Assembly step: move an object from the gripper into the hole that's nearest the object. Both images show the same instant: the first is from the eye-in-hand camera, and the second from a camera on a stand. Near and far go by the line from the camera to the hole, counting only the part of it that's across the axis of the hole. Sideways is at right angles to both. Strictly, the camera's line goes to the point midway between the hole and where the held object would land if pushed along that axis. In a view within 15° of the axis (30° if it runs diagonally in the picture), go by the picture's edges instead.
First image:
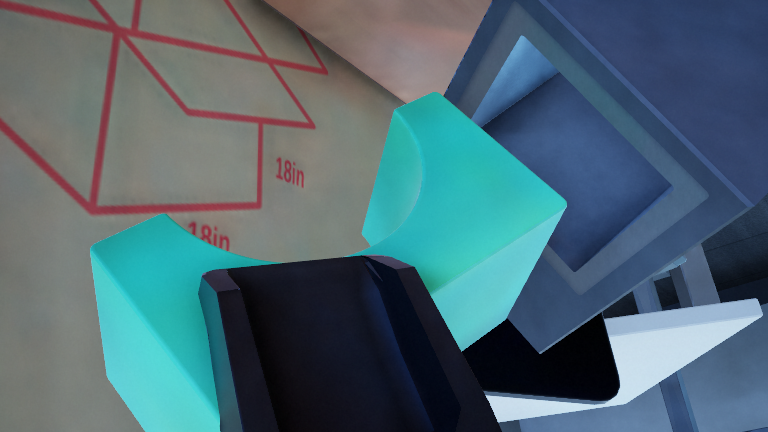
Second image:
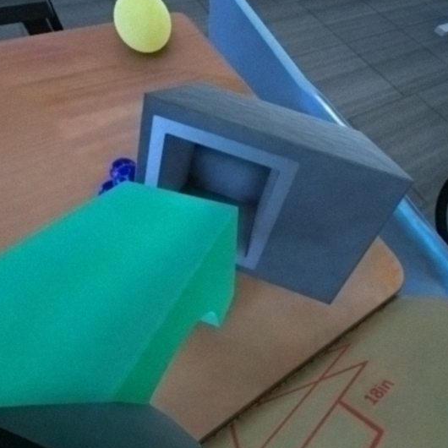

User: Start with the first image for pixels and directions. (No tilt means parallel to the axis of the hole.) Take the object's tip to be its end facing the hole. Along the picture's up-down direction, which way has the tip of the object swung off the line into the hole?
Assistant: Downward
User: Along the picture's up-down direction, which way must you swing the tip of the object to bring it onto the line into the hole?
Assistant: Upward
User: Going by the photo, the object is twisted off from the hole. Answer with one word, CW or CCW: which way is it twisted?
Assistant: CCW
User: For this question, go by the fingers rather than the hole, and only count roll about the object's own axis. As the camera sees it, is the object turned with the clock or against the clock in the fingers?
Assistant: against
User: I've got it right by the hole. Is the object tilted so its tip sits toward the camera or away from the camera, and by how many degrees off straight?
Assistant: Tip away from the camera, 8°
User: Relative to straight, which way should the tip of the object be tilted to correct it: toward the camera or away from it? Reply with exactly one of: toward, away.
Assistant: toward
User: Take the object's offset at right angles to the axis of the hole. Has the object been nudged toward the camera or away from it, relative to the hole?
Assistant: Toward it
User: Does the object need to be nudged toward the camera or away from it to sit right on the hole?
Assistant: Away from it
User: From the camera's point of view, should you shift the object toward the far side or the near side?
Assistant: The far side
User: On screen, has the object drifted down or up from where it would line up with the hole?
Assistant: Up
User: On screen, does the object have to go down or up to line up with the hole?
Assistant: Down
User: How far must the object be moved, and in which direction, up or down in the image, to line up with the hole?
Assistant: 2.1 mm down
